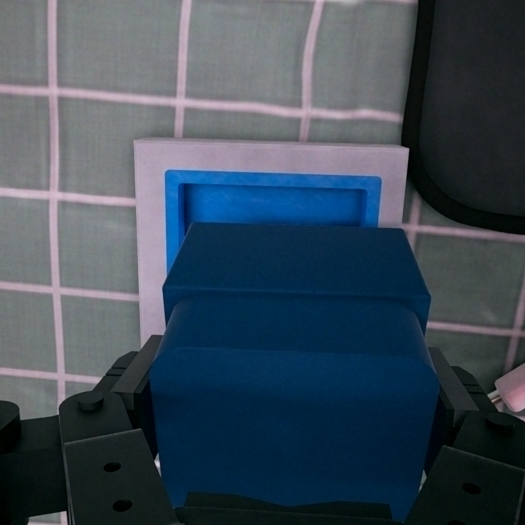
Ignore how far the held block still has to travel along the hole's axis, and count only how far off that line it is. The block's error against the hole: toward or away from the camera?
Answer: Away

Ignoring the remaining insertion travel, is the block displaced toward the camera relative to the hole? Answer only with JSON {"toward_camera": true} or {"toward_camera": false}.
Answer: {"toward_camera": false}

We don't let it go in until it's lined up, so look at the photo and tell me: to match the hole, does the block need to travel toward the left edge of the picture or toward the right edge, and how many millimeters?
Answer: Toward the left edge, 8 mm

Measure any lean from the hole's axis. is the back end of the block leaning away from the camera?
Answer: yes

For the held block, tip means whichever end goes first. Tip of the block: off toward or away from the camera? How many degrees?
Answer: Toward, 12°

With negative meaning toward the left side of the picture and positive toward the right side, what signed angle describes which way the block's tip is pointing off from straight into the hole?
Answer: +2°

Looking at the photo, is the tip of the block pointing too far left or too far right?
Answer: It's pointing too far right.

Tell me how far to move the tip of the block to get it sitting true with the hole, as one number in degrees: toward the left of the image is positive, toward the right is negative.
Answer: 2°
